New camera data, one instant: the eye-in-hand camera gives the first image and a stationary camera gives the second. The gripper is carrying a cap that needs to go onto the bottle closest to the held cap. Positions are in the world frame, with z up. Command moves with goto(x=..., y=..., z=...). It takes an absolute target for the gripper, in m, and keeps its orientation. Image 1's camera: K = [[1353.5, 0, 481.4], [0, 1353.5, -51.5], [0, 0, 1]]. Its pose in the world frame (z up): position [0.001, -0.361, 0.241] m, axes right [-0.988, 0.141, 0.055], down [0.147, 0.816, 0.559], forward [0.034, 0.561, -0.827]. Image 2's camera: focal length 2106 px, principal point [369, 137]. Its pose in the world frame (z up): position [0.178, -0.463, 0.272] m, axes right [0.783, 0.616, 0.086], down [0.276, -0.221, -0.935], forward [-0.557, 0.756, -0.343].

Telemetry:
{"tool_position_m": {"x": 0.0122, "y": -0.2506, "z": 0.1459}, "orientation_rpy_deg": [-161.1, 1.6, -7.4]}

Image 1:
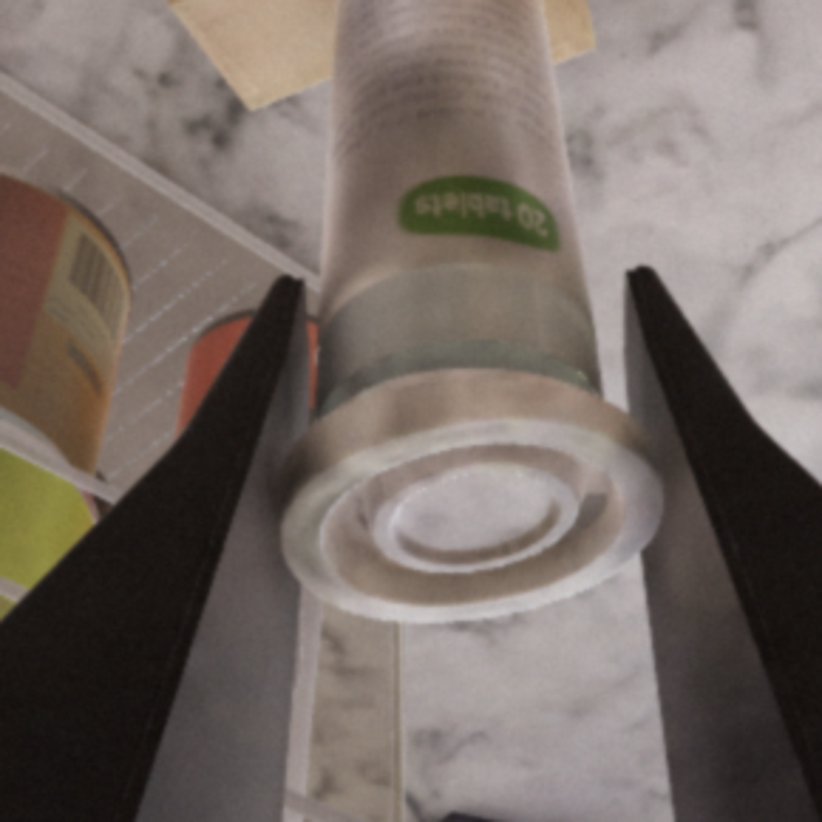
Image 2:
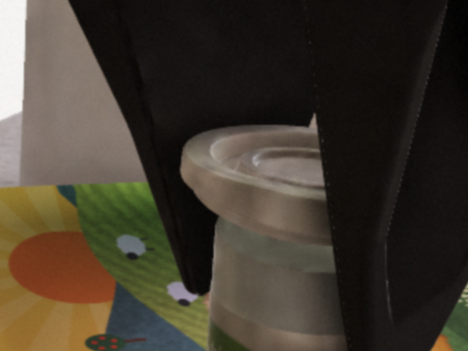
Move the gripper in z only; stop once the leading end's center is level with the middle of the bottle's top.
goto(x=0.0122, y=-0.2506, z=0.1418)
